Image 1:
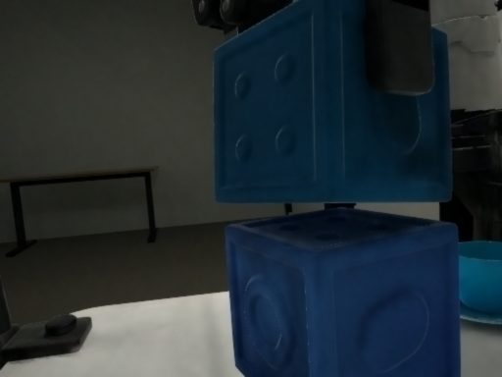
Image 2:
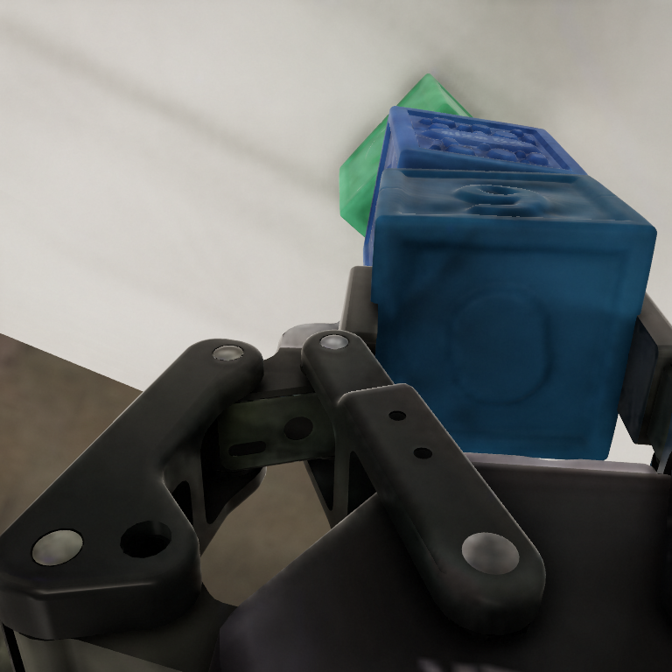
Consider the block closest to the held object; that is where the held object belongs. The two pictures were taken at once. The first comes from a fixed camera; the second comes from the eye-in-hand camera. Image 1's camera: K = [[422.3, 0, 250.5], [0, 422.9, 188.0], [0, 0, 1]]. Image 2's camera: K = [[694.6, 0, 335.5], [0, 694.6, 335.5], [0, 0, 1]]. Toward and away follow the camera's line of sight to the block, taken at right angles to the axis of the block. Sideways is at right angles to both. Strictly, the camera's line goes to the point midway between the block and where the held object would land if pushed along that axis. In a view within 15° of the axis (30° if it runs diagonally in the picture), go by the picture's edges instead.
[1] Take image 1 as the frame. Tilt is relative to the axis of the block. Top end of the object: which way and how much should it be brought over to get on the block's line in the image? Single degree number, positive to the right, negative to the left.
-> -2°

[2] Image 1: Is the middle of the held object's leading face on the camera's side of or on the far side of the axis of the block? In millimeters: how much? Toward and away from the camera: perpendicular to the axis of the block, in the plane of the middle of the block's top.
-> 0 mm

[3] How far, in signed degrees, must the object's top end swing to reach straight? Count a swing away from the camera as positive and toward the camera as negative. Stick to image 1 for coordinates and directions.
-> -8°

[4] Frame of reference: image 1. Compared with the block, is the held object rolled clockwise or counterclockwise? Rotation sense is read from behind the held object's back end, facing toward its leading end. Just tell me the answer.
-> counterclockwise

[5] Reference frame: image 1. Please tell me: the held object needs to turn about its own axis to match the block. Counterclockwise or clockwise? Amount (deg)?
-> clockwise, 8 deg

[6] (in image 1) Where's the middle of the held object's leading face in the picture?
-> (327, 203)

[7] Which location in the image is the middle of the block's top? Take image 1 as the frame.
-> (331, 223)

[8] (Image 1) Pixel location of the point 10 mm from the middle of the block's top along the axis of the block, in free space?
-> (330, 193)

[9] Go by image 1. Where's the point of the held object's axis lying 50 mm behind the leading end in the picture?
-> (325, 51)

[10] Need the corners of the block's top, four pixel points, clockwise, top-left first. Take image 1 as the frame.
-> (222, 224), (342, 205), (460, 221), (313, 254)

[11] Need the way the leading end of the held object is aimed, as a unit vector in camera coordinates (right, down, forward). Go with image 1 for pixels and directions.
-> [0.01, 1.00, -0.03]

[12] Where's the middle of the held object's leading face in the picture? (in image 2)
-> (475, 267)

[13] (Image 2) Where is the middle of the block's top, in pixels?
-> (474, 256)

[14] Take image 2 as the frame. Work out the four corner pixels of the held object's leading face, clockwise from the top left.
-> (381, 165), (592, 173), (560, 360), (372, 350)

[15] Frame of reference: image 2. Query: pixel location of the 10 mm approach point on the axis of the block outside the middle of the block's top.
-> (480, 271)

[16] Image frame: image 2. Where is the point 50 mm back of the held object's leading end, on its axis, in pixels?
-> (498, 340)

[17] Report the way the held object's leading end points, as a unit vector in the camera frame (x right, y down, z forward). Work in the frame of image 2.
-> [0.08, -0.40, 0.91]

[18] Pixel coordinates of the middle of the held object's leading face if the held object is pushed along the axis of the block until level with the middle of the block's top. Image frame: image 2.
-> (471, 257)

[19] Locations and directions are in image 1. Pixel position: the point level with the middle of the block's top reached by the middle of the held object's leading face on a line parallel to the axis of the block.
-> (328, 223)

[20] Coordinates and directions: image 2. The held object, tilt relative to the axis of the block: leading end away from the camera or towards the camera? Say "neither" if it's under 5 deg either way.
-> away
